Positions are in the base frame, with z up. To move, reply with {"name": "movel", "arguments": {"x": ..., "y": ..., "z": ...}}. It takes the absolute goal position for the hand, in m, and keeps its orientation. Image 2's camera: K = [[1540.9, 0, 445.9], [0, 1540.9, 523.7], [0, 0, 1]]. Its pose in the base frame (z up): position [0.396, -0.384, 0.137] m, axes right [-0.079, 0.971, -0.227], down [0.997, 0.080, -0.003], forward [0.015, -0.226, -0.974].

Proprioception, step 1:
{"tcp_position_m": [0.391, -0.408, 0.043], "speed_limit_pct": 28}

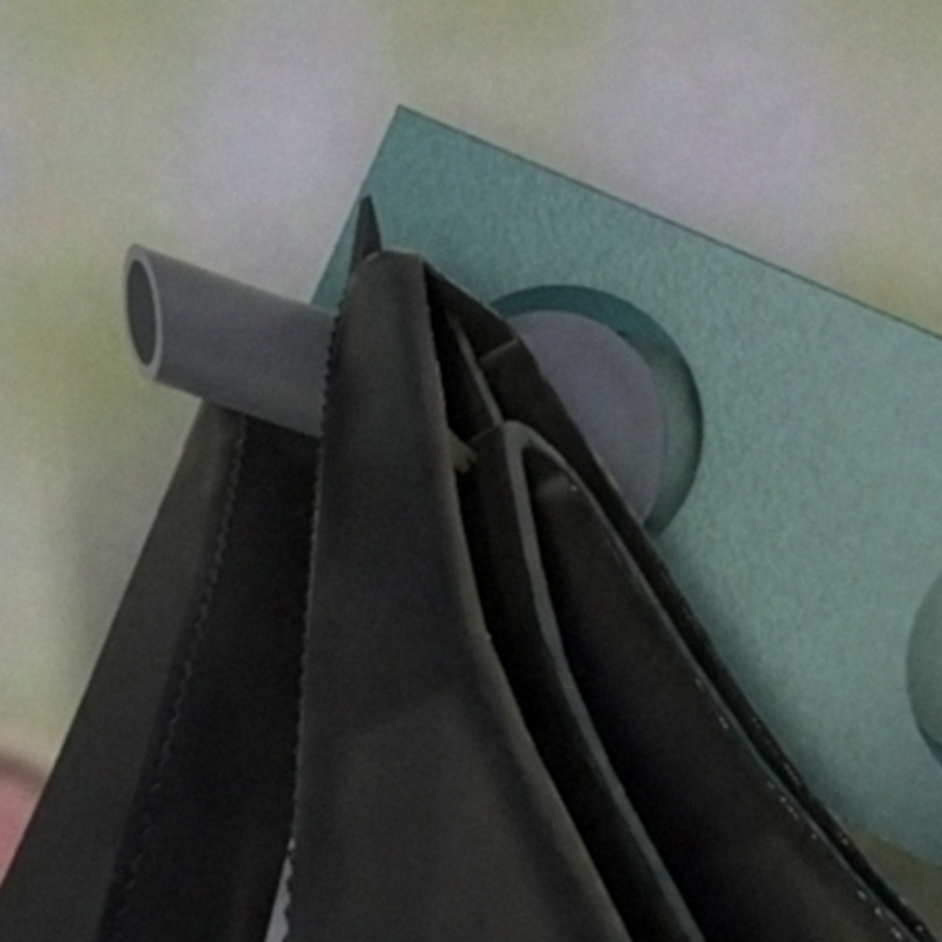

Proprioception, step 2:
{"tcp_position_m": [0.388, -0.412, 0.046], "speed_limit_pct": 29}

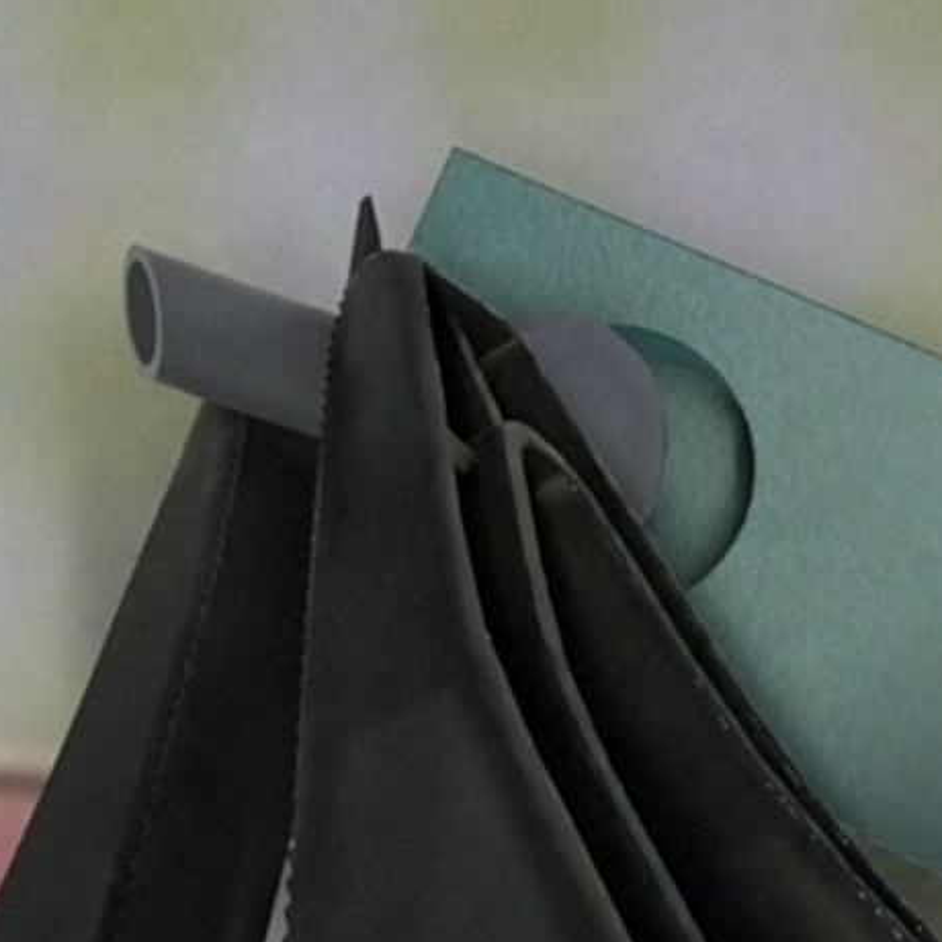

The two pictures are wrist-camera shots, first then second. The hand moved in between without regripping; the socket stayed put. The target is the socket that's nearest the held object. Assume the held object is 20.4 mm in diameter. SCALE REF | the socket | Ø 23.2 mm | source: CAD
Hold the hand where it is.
{"name": "movel", "arguments": {"x": 0.388, "y": -0.412, "z": 0.046}}
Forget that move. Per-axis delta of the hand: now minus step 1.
[-0.003, -0.004, 0.003]
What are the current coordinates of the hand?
[0.388, -0.412, 0.046]
